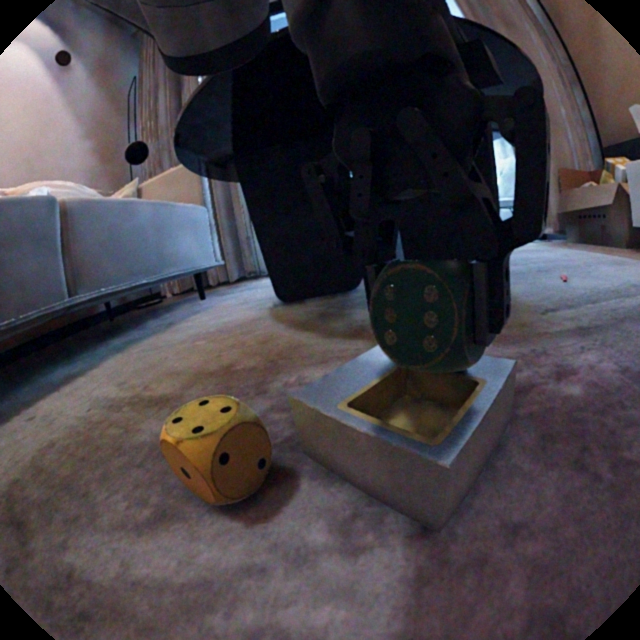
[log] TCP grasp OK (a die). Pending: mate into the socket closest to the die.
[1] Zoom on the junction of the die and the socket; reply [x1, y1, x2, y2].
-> [260, 200, 540, 480]
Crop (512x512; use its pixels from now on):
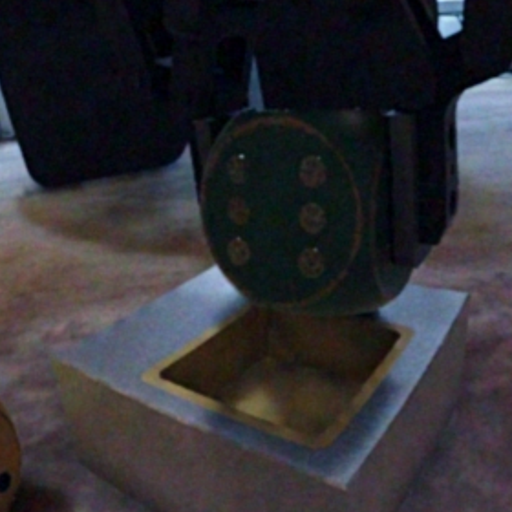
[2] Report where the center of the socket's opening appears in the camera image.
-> (284, 356)
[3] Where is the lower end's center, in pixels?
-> (316, 290)
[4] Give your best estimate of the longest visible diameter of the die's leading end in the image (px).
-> 167 px
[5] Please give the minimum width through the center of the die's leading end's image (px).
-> 49 px
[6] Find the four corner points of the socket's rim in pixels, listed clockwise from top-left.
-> (153, 375), (260, 301), (404, 331), (318, 439)
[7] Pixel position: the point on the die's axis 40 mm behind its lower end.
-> (319, 147)
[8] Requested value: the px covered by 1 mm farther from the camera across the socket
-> 1.9
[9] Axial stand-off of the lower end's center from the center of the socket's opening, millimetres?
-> 12.9 mm
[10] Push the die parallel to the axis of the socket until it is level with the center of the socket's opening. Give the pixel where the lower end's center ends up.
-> (318, 329)
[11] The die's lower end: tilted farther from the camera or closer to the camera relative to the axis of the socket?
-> closer
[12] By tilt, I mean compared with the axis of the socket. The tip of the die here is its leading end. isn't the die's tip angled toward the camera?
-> yes
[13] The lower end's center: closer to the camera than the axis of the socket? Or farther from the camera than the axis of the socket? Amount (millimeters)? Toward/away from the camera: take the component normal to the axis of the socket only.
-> farther, 13.8 mm
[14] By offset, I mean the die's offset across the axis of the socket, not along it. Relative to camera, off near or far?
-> Far
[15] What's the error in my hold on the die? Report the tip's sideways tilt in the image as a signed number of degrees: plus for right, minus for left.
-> -5°
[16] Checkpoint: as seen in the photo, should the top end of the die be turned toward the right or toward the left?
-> left
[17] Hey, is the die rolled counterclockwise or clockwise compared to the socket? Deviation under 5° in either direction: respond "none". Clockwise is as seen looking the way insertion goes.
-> none
